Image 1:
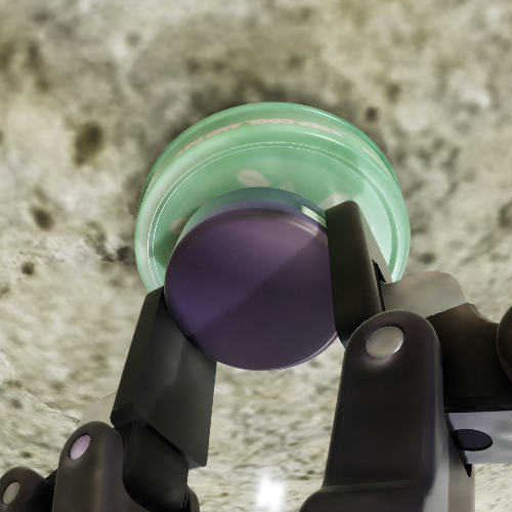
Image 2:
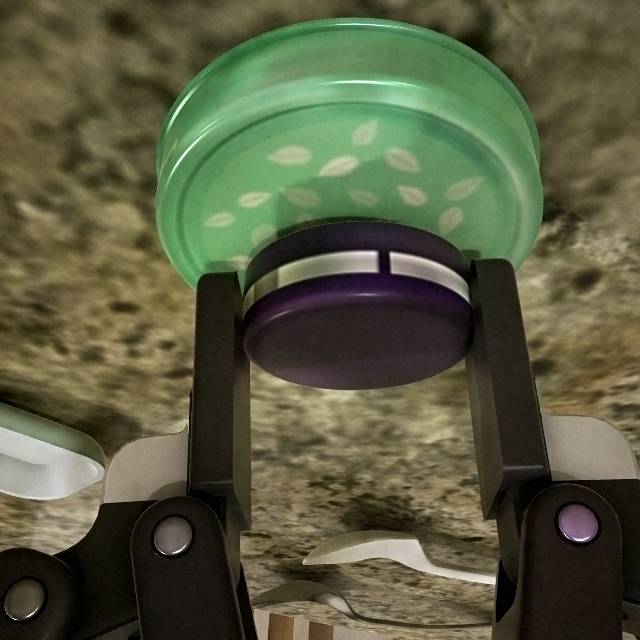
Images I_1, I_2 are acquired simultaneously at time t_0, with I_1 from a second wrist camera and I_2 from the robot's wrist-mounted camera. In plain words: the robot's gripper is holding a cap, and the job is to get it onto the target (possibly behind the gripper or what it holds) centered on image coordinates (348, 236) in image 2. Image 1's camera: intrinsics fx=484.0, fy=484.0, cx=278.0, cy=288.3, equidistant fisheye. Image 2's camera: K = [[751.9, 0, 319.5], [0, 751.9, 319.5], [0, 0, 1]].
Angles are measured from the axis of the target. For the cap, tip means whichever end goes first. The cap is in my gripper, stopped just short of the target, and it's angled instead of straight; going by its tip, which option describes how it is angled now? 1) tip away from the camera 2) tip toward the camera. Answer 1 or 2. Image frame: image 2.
2
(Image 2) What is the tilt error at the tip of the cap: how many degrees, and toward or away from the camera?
9° toward the camera
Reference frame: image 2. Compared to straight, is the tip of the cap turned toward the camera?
Yes
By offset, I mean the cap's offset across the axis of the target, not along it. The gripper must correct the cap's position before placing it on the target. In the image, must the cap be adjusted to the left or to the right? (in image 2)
To the left
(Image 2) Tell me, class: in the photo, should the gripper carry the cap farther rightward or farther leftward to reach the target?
It should carry it farther leftward.
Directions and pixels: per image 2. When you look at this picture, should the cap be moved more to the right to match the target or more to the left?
left
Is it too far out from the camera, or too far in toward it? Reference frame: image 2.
Too far out from the camera, 4 mm.
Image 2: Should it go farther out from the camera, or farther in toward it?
Farther in toward the camera, 4 mm.
